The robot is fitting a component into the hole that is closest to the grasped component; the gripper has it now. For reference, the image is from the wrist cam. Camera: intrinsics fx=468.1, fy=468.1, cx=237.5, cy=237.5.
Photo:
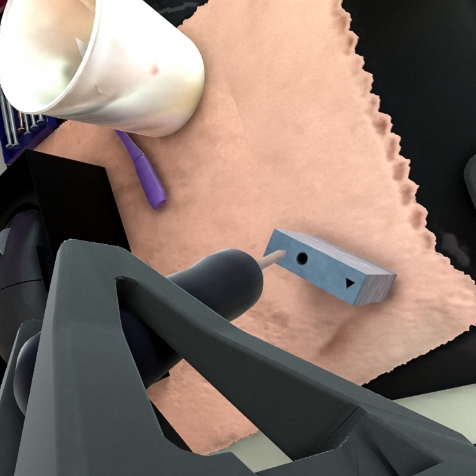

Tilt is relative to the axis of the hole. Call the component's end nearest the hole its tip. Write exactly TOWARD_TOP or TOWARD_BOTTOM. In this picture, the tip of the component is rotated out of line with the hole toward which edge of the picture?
TOWARD_TOP
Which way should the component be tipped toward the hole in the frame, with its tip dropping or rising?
dropping
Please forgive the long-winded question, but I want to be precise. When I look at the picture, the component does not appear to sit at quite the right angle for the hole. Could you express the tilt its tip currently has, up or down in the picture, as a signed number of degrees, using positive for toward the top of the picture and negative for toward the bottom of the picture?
+11°
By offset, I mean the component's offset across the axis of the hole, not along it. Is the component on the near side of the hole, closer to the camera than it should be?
No
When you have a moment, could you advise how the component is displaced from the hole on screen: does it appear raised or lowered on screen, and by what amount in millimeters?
Raised, 2.5 mm
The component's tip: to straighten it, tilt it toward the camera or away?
Toward, by 13°.
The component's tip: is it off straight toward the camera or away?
Away, by 13°.
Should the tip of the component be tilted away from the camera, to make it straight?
No
